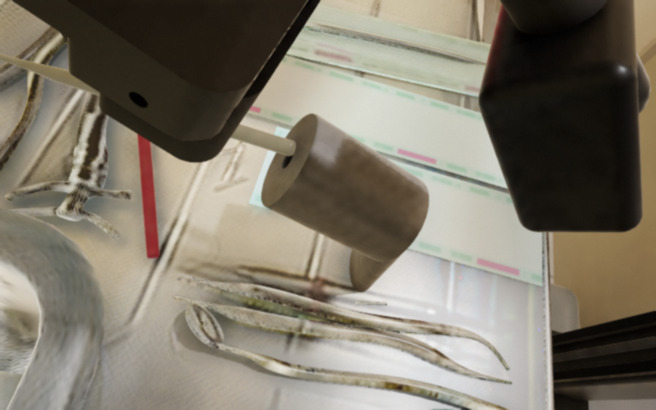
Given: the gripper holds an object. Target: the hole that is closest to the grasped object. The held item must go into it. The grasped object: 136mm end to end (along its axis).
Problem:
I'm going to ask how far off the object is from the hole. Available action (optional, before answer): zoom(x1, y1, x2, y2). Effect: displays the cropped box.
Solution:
zoom(210, 80, 330, 200)
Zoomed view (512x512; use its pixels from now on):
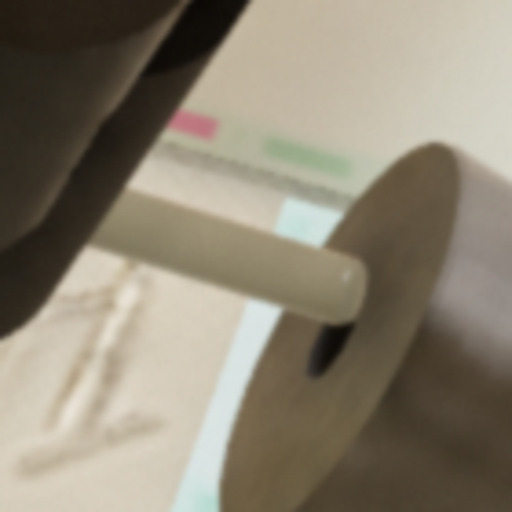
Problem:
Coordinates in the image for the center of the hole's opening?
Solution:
[332, 338]
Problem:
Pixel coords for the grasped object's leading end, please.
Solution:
[356, 295]
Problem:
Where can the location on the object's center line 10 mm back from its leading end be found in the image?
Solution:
[236, 257]
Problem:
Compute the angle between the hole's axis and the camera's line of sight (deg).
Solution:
73°
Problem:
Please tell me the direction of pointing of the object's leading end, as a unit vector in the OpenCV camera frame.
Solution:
[0.94, 0.31, -0.15]
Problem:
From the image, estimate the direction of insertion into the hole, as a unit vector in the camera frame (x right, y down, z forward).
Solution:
[0.81, 0.42, 0.41]
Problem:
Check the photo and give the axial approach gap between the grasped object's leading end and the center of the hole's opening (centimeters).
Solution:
0.21 cm
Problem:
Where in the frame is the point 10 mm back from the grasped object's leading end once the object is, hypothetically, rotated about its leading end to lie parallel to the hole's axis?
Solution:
[242, 230]
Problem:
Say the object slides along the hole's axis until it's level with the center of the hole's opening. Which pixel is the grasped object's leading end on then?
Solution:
[379, 308]
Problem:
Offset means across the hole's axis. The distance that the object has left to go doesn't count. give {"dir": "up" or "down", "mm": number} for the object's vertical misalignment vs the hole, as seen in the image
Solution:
{"dir": "up", "mm": 3.8}
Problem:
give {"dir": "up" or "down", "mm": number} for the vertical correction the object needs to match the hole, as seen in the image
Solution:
{"dir": "down", "mm": 3.8}
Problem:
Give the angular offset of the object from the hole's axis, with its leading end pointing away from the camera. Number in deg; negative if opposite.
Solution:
-33
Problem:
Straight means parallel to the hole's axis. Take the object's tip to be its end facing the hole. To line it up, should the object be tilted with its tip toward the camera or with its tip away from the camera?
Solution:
Tilt it 33° with its tip away from the camera.
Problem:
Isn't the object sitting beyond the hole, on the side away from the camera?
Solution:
No
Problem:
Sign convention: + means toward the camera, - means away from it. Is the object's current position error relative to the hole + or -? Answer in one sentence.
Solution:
The error is +.
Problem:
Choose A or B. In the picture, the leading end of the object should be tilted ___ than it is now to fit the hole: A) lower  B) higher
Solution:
A
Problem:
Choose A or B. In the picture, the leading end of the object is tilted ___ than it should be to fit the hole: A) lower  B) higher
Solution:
B
